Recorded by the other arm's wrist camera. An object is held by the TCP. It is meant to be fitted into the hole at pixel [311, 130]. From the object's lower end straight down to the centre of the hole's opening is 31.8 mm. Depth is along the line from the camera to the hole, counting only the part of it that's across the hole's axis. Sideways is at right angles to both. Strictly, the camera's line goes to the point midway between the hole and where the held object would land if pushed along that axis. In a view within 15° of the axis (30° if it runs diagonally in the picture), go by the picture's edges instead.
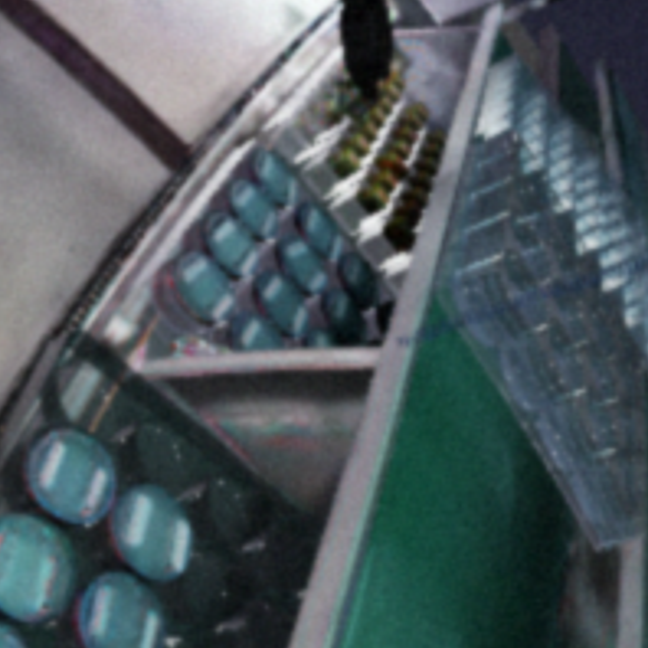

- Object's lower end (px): (344, 115)
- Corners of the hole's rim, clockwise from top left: (303, 109), (328, 139), (318, 153), (292, 122)
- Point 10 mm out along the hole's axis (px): (319, 126)
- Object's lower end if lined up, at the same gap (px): (336, 116)
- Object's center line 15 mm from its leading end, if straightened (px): (356, 108)
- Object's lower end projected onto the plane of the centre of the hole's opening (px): (318, 129)
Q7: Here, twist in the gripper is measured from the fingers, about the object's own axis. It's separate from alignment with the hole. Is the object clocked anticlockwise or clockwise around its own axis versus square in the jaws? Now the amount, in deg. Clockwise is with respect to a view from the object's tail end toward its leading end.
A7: Unclear from this view: somewhere between 0° and 44° anticlockwise. I'd look again from closer, or from another side.
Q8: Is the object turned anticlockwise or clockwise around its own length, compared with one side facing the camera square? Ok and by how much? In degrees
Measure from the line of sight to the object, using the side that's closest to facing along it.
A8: Can't tell exactly from this view: somewhere between 1° anticlockwise and 46° anticlockwise. A closer look or another angle would help.
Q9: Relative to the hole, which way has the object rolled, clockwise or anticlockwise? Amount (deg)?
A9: Can't tell exactly from this view: probably between 18° clockwise and 26° anticlockwise. I'd look again from closer, or from another side.
